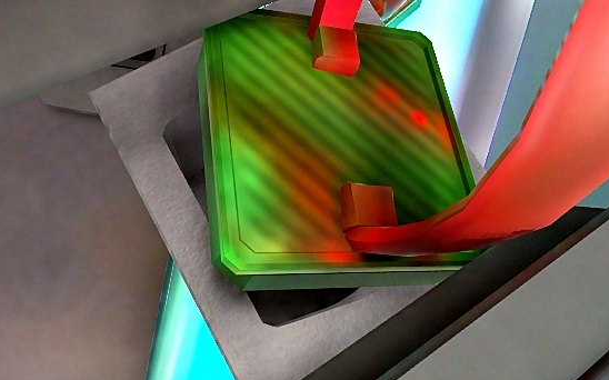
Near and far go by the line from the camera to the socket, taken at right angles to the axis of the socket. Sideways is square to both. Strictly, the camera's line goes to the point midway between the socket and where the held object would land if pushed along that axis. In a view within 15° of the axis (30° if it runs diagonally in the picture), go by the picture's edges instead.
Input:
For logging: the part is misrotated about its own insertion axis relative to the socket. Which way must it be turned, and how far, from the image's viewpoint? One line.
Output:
counterclockwise 23.7 degrees
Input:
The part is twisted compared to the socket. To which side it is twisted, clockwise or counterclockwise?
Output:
Clockwise
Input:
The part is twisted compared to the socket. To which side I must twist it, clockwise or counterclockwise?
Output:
Counterclockwise
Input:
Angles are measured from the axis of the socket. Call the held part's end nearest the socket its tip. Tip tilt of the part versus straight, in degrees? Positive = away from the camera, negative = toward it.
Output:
-13.9°
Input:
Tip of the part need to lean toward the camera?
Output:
No
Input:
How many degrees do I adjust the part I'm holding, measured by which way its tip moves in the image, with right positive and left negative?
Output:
8.8°
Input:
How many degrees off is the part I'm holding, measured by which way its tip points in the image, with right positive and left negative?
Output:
-8.8°
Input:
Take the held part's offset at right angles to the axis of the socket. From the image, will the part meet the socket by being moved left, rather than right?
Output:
Yes
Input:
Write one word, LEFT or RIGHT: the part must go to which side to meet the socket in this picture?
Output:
LEFT
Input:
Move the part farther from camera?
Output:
Yes
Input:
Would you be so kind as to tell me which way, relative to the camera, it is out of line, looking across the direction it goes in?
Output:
Toward the camera
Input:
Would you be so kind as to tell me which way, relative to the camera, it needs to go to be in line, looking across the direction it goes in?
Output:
Away from the camera
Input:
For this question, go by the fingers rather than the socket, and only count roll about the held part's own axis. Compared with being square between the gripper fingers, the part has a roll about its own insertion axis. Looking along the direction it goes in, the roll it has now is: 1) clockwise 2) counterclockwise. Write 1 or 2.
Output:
1
